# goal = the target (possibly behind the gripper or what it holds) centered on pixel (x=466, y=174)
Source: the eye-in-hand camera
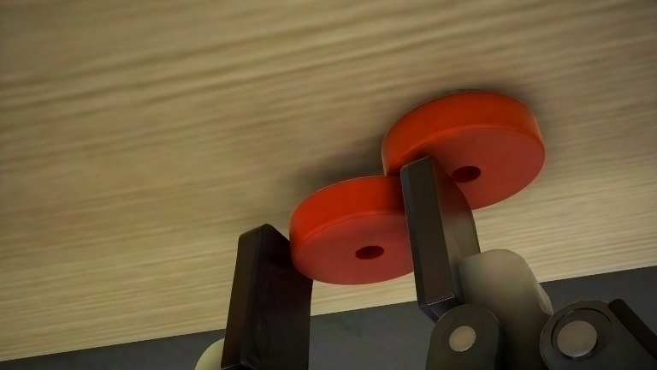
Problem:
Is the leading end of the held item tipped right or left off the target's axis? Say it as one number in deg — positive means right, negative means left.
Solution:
-2
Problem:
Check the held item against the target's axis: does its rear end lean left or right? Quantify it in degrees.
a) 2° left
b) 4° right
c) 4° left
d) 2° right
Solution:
d
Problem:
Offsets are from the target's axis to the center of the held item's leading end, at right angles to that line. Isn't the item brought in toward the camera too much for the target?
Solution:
No
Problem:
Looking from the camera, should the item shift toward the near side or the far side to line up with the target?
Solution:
Near side
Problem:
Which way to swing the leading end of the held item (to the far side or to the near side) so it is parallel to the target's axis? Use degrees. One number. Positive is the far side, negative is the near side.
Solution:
-1
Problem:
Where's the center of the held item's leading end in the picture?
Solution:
x=363, y=216
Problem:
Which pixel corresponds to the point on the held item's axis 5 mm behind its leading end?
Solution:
x=366, y=235
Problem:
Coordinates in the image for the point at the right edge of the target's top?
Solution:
x=548, y=159
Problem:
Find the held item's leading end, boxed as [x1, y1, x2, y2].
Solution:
[288, 174, 439, 252]
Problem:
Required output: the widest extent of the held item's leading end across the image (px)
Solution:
152
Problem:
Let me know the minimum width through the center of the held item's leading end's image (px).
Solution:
75
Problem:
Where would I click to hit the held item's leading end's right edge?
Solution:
x=438, y=201
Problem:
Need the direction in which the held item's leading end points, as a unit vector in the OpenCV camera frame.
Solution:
[-0.11, -0.83, 0.54]
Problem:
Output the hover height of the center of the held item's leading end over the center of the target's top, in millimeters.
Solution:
1
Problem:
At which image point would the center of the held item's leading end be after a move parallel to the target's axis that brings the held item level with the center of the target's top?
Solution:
x=363, y=211
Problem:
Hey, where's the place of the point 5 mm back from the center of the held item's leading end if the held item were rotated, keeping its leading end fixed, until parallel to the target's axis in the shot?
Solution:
x=366, y=235
